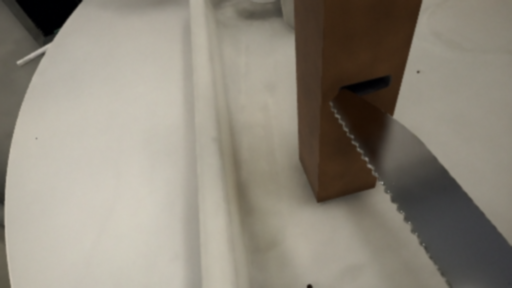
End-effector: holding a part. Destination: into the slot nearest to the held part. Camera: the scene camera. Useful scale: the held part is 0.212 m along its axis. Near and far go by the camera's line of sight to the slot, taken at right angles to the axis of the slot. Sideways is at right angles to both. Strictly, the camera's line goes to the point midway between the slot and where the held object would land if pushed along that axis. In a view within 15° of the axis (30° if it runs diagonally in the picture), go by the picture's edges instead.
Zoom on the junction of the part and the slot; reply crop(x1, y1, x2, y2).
crop(260, 30, 440, 210)
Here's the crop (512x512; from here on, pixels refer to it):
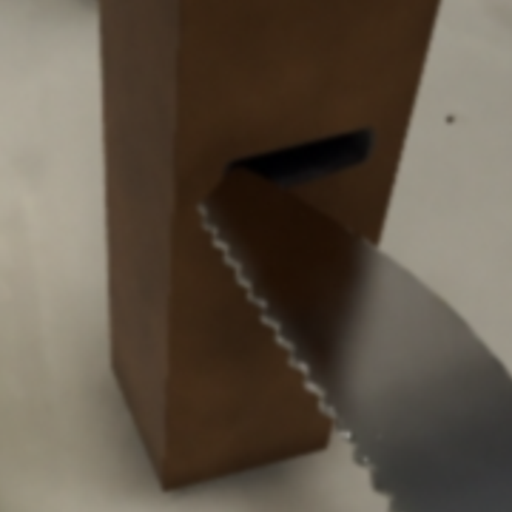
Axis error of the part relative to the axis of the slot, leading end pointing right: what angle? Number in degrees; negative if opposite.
-3
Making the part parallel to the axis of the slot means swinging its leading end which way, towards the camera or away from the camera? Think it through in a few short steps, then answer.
If it were straight, the part would be seen about 46° from end-on
It's seen about 50° from end-on
Its back end leans 50 - 46 = 4° away from the camera, so its leading end points towards the camera
So: away
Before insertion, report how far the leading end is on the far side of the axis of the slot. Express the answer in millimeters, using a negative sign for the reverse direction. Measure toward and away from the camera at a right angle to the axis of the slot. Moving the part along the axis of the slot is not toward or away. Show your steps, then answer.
Leading end at (230, 172), slot at (298, 164)
Gap along the axis ≈ 4.2 mm
Pushed straight in, it lands at (216, 150)
Its miss has a component of 57.8 px towards the camera
Scale that way ≈ 5.87 px/mm
Offset = 57.8 / 5.87 = 9.8 mm
So: -9.8
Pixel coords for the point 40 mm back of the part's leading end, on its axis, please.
(440, 458)
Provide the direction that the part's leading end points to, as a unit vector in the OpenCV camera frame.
[-0.30, -0.71, 0.64]
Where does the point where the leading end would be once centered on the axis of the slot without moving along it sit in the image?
(314, 186)
